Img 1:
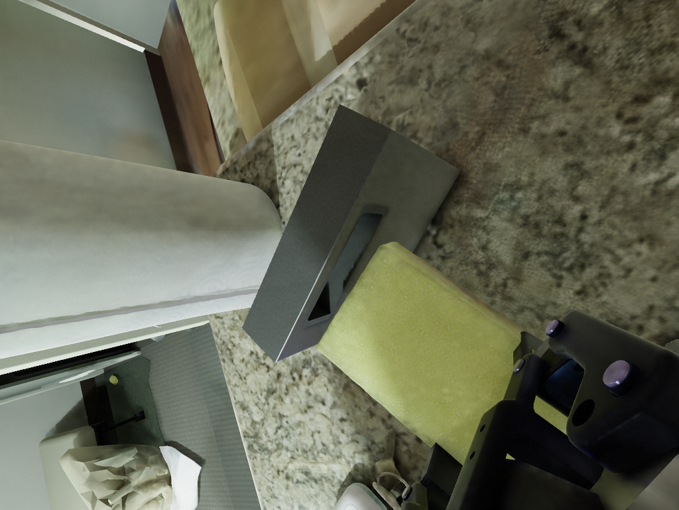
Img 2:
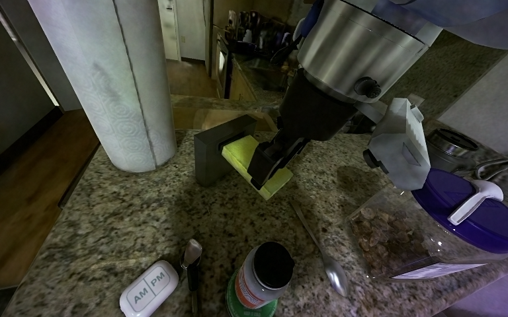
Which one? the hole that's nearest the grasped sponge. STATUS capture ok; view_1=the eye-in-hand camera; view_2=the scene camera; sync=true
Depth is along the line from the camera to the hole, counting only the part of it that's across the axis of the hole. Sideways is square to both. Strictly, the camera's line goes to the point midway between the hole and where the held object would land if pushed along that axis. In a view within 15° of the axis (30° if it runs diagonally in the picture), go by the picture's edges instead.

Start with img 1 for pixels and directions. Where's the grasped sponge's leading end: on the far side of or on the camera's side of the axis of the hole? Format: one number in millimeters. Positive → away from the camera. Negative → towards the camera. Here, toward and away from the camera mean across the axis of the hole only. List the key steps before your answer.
Img 1: leading end at [352, 294], hole at [344, 268]
Img 2: leading end at [235, 143], hole at [231, 141]
Let g be the gap along the axis, d the offset away from img 1's camera, and s the offset downward in img 1
s ≈ 8.3 mm
In img 1 it looks 11.6 mm out along the axis: 0.91 g + 0.41 d - 0.01 s = 11.6
In img 2 it looks -1.3 mm across the axis (down is positive): 0.94 d + 0.35 s = -1.3
Solving: g = 14.9 mm, d = -4.5 mm
Answer: -4.5

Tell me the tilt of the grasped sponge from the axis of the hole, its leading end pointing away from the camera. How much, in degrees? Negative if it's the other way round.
-9
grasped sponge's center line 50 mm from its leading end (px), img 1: [432, 356]
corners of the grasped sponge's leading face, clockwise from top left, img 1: [377, 243], [391, 239], [332, 334], [314, 347]
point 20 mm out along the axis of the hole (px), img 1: [371, 289]
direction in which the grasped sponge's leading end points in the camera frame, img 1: [-0.77, -0.57, 0.30]
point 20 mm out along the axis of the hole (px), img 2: [239, 146]
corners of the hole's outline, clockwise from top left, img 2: [218, 143], [244, 130], [242, 139], [217, 153]
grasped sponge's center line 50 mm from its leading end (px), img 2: [254, 161]
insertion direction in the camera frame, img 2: [-0.76, -0.54, 0.35]
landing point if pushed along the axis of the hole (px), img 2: [230, 139]
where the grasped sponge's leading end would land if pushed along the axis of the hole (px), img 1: [332, 278]

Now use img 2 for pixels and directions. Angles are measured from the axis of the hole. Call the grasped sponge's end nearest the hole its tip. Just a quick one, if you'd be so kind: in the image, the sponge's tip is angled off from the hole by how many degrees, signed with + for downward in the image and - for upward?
-8°

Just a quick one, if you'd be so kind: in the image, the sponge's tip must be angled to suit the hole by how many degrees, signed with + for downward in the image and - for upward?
+8°
